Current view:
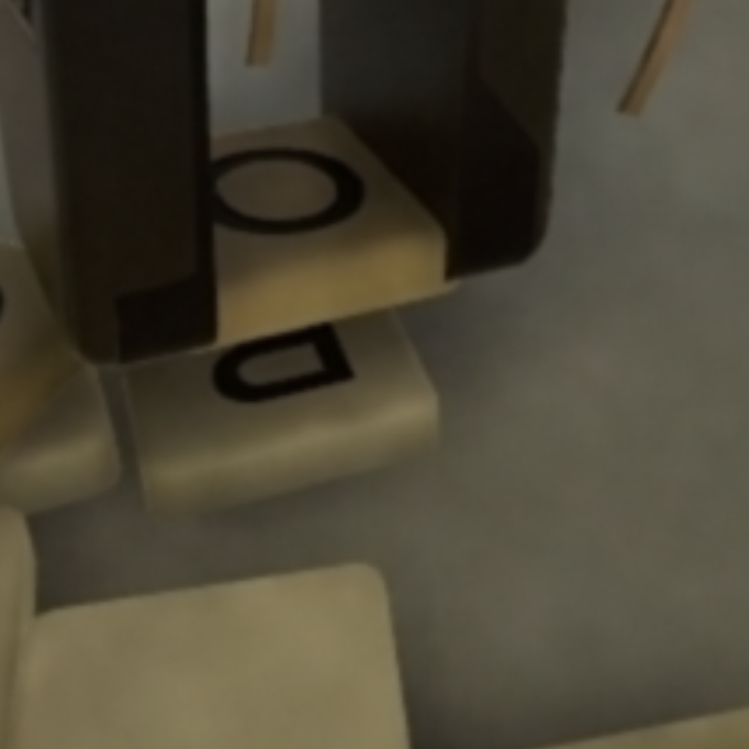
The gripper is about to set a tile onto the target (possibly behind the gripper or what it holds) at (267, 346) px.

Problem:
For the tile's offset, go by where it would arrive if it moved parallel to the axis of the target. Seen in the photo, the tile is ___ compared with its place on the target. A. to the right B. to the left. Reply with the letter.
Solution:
A
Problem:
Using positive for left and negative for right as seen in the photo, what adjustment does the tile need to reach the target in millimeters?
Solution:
+1.1 mm
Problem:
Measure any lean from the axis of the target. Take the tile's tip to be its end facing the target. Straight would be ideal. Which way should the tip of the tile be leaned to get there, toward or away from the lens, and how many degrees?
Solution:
Away from the lens, 3°
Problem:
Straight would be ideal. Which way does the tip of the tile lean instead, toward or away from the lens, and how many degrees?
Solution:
Toward the lens, 3°
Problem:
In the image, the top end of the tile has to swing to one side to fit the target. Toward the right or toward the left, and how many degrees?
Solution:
Toward the left, 4°
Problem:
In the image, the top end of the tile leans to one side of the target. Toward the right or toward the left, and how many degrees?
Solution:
Toward the right, 4°
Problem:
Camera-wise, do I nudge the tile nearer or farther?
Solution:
nearer
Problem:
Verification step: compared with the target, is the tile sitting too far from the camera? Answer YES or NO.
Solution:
YES
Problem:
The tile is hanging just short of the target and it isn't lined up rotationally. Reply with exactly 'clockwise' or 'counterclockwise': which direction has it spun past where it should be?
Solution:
counterclockwise
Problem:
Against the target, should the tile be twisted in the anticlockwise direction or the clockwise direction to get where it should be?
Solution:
clockwise
